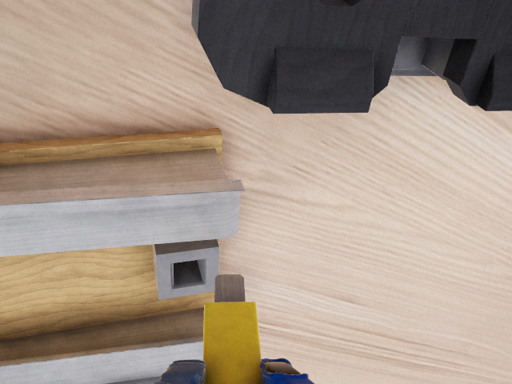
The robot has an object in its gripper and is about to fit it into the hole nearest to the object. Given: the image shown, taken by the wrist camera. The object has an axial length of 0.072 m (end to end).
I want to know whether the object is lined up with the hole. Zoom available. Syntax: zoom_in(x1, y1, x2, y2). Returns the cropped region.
zoom_in(100, 160, 310, 370)
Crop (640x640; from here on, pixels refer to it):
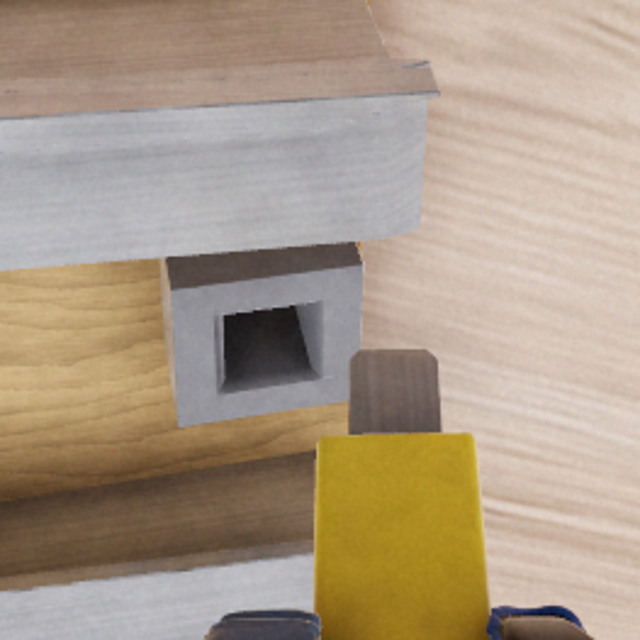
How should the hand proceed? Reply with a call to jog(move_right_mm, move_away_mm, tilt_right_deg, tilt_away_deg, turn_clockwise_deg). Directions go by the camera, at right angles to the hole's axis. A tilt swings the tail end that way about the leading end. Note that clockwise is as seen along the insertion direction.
jog(-15.7, 6.4, 12, 1, 1)
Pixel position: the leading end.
(391, 373)
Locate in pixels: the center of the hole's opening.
(269, 348)
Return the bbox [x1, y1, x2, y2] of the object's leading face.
[352, 344, 432, 400]
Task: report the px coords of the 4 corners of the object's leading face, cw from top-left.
(352, 345), (432, 344), (429, 399), (352, 400)
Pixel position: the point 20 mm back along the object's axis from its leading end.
(395, 488)
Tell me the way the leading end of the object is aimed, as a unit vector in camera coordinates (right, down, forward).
[-0.07, -0.59, 0.80]
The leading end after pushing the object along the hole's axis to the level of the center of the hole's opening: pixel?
(363, 287)
